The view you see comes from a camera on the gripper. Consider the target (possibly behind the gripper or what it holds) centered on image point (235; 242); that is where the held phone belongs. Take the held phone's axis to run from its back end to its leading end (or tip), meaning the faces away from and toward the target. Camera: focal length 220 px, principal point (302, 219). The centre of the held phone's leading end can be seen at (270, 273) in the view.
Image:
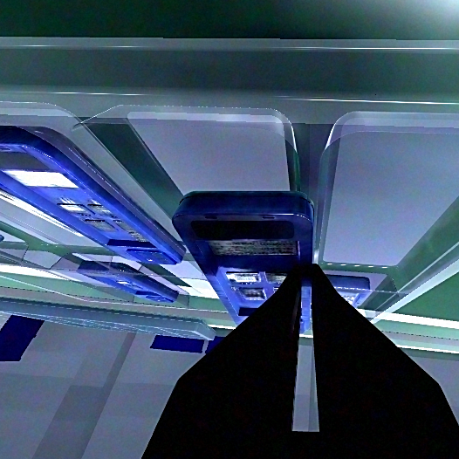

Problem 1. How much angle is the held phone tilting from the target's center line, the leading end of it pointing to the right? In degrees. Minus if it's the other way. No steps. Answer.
-1
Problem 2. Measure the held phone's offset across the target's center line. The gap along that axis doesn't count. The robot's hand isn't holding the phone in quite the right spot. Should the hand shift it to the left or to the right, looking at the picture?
It should shift it to the left.
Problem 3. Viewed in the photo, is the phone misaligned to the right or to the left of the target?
Right
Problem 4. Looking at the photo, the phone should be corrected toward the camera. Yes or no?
Yes
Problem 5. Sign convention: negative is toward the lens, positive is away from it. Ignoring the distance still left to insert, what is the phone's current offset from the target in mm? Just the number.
2
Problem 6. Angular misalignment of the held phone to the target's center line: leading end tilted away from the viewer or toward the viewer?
Away
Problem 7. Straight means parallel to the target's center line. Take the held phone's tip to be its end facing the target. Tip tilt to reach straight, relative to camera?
11° toward the camera.
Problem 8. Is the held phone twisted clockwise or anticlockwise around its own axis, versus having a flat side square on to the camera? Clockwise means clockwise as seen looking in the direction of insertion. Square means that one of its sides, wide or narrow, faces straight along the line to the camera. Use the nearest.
Anticlockwise
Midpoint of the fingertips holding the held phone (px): (306, 273)
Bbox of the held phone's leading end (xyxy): [190, 189, 316, 314]
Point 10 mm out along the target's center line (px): (231, 257)
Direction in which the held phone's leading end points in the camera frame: [0.01, -0.72, 0.70]
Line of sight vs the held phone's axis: 60°
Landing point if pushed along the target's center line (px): (274, 251)
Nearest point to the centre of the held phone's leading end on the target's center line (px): (229, 265)
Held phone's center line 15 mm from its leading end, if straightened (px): (266, 298)
